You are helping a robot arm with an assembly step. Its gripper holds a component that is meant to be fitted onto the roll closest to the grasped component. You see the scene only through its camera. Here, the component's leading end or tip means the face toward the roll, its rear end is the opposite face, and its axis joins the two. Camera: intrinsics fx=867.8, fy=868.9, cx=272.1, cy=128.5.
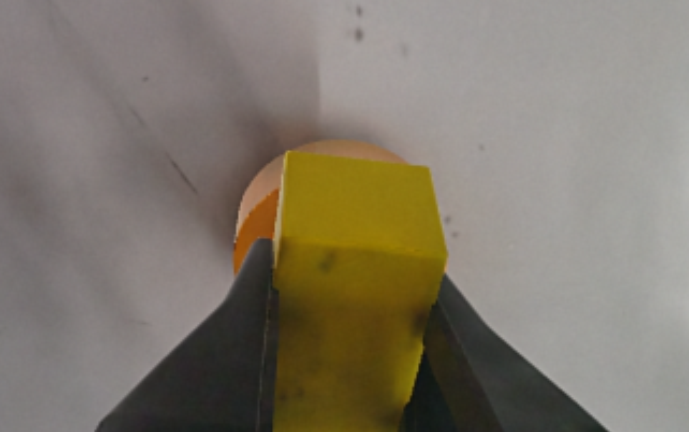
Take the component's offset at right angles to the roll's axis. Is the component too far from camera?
No

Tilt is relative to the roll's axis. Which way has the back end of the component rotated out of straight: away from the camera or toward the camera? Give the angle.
Away from the camera, 3°

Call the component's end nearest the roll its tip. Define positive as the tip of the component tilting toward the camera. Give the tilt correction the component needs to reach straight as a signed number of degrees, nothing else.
-3
